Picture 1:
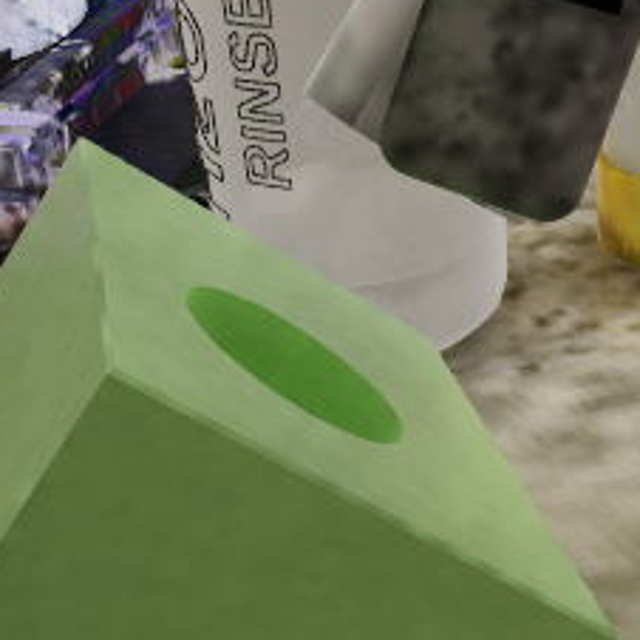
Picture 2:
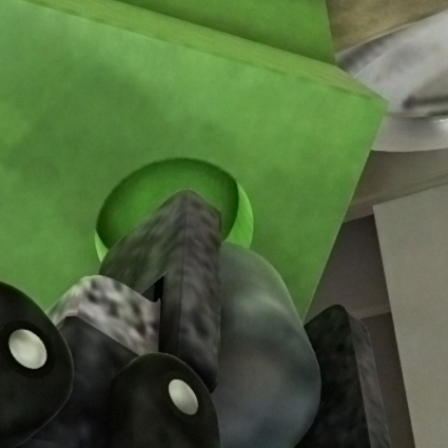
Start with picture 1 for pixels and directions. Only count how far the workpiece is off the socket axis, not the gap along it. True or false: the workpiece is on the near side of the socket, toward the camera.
True
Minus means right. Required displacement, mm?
-2.1 mm
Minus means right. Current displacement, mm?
2.1 mm
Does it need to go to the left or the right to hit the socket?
right
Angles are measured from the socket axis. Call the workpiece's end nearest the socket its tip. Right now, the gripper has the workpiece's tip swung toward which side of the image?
Right
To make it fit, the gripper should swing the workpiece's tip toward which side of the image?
Left
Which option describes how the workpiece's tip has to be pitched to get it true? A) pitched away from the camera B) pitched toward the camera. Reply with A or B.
A
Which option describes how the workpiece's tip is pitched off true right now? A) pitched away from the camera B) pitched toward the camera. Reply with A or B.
B
